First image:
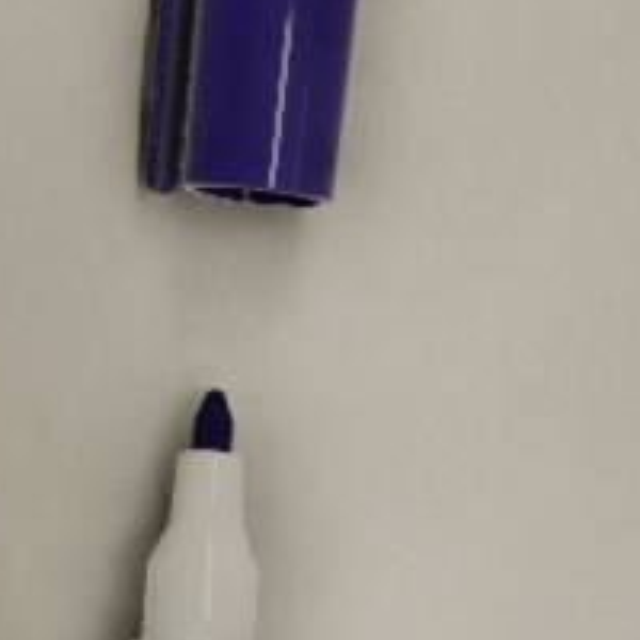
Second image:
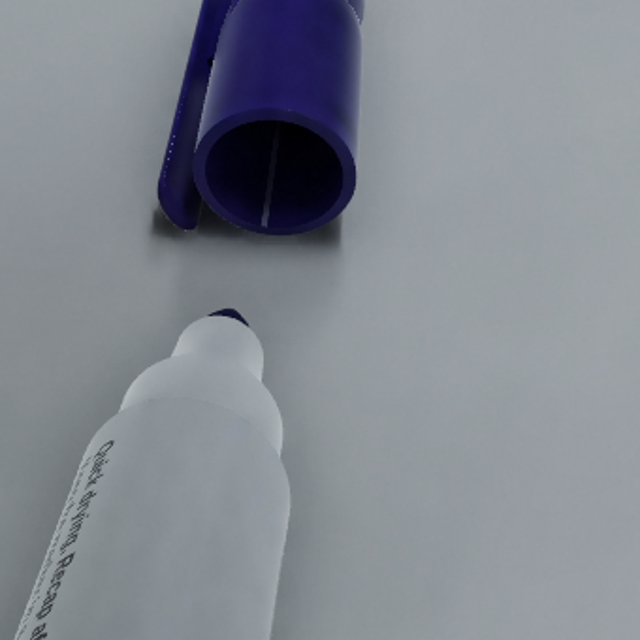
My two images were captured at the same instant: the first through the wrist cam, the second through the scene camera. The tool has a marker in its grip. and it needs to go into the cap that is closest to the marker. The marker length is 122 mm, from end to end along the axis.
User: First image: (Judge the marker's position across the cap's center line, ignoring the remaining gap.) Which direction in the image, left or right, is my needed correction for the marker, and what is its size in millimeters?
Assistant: Right, 2.3 mm
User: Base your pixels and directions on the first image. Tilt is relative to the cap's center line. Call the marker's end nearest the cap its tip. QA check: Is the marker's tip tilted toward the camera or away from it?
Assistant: The tip is tilted 18° away from the camera.
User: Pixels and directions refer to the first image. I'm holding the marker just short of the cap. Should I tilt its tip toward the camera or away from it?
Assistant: Toward the camera.
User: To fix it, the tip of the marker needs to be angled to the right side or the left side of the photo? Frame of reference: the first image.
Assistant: It needs to be angled to the right side.
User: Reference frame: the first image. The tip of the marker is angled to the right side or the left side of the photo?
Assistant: It is angled to the left side.
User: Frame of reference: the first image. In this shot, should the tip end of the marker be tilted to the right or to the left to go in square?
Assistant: It should be tilted to the right.
